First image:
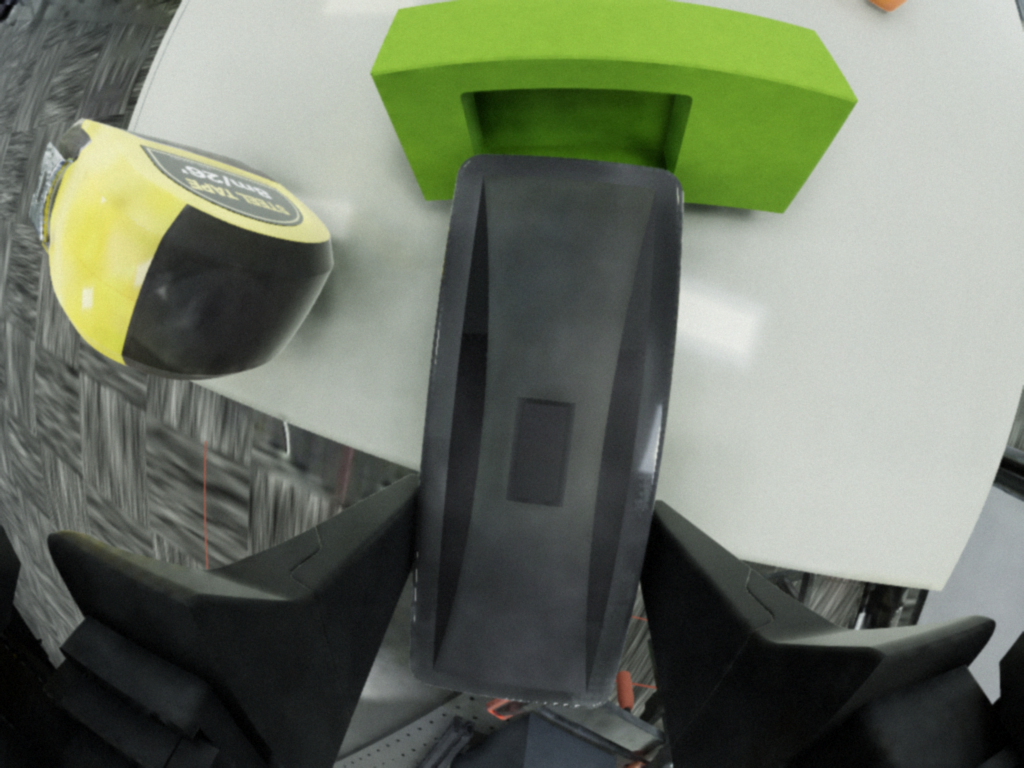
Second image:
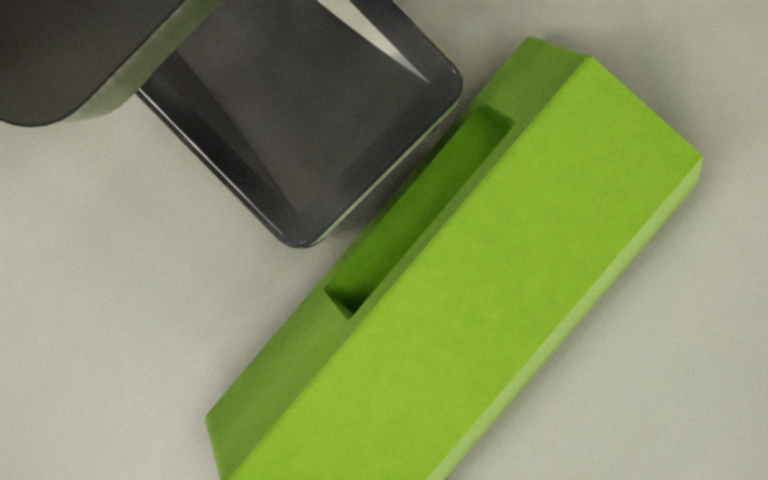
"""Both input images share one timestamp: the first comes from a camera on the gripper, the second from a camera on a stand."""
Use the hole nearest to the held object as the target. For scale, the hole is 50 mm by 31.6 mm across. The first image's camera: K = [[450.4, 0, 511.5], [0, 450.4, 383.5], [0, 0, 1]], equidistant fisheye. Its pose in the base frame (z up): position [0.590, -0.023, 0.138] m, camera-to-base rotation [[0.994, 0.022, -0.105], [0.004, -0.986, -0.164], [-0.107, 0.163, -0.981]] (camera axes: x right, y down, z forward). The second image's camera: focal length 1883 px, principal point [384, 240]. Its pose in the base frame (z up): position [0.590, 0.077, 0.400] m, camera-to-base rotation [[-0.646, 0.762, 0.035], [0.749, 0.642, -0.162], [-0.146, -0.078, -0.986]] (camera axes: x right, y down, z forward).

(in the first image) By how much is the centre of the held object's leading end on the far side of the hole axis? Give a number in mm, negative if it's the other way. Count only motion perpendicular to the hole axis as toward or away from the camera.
8.9

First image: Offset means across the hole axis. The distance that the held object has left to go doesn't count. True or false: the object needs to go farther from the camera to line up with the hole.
False

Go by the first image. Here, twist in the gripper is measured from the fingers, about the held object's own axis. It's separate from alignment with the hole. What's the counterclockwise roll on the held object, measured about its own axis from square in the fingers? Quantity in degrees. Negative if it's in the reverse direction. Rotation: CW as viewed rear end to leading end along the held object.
5

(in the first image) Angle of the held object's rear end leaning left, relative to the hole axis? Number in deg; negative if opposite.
6

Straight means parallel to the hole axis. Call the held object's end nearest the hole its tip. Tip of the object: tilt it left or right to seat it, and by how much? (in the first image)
Left by 6°

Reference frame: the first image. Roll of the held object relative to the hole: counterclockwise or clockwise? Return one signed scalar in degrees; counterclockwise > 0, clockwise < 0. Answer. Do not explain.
0

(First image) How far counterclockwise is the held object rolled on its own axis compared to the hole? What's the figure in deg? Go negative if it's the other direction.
0

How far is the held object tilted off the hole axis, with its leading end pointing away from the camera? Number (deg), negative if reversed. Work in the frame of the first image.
-14

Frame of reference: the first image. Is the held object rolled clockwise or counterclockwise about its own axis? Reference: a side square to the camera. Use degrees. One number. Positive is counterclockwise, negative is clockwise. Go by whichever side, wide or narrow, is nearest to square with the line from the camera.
1
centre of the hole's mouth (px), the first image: [577, 139]
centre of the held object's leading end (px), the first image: [573, 184]
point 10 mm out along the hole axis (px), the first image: [579, 170]
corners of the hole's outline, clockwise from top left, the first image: [458, 92], [697, 96], [670, 185], [480, 182]
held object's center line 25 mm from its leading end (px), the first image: [564, 283]
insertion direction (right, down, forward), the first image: [0.05, -0.97, 0.24]
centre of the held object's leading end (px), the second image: [386, 175]
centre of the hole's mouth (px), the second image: [416, 208]
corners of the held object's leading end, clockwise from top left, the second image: [301, 256], [468, 91], [465, 100], [310, 252]
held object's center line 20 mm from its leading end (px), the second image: [315, 104]
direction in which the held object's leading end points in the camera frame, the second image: [0.70, 0.71, 0.00]
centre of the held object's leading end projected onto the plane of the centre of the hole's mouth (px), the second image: [411, 197]
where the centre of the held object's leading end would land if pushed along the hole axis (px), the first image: [572, 163]
